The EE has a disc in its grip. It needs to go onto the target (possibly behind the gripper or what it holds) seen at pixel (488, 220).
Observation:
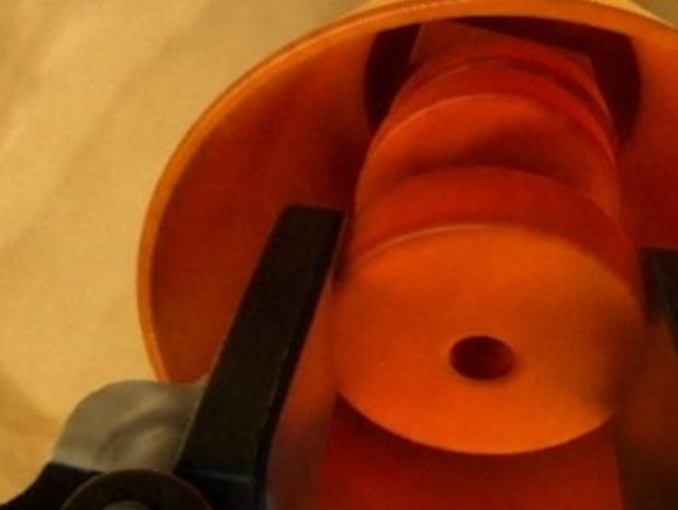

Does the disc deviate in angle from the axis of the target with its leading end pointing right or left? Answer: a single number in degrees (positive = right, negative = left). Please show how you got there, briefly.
Leading end at (485, 294)
10 mm back along its center line: (481, 359)
If it were straight, that would be at (482, 349)
The difference has a component of 1.3 px left
At about 9.41 px/mm, that's 1.3 / 9.41 = 0.1 mm
Its rear end leans asin(0.1 / 10) = 1° that way, so its leading end points right
So: 1
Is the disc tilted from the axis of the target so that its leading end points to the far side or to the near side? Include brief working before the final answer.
Leading end at (485, 294)
10 mm back along its center line: (481, 359)
If it were straight, that would be at (482, 349)
The difference has a component of 10.1 px to the far side
At about 7.16 px/mm, that's 10.1 / 7.16 = 1.4 mm
Its rear end leans asin(1.4 / 10) = 8° that way, so its leading end points to the near side
So: near side
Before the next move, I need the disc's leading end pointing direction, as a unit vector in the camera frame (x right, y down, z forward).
[0.00, -0.59, 0.81]
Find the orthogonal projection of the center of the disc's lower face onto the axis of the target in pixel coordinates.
(485, 295)
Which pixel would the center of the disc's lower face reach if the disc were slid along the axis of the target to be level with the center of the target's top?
(488, 219)
